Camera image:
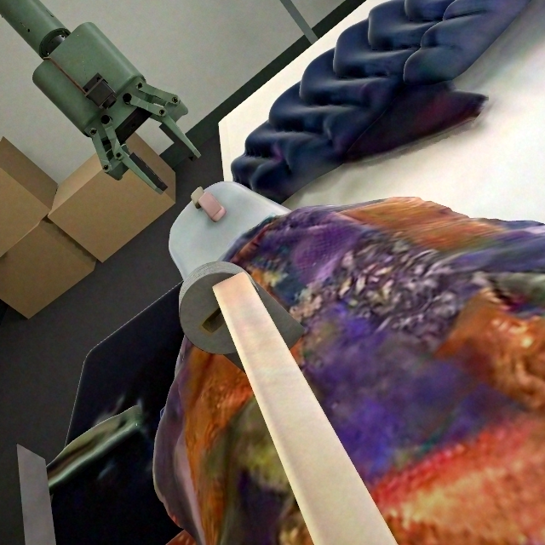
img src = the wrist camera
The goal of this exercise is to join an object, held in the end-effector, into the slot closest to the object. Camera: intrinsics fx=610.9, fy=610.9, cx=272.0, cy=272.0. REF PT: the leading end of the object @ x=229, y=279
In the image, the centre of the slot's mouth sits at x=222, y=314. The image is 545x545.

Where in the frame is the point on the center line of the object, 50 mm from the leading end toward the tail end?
x=246, y=316

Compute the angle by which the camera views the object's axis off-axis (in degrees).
24.0°

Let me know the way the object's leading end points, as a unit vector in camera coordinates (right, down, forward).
[-0.24, -0.36, 0.90]

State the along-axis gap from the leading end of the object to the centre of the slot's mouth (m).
0.0010 m

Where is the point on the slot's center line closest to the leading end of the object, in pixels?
x=222, y=314

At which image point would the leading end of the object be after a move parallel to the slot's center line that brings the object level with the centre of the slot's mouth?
x=228, y=279

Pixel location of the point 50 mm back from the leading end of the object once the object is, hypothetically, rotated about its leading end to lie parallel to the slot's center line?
x=237, y=301

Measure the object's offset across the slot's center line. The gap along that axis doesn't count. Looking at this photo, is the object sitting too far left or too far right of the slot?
It's sitting too far right.

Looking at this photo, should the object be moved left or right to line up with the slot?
It should be moved left.

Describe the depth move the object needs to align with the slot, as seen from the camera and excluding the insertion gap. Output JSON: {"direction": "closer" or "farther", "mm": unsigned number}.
{"direction": "farther", "mm": 18.6}

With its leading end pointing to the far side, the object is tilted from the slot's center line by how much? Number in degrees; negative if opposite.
-10.3

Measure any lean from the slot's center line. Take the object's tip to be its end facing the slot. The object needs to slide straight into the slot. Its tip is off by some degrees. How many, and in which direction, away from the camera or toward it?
10.3 degrees, toward the camera.

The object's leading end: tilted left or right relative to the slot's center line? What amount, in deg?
left, 2.1°

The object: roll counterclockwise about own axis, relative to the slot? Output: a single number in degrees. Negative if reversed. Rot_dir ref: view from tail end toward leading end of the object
-19.8

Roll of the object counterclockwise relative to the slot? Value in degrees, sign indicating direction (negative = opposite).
-19.8
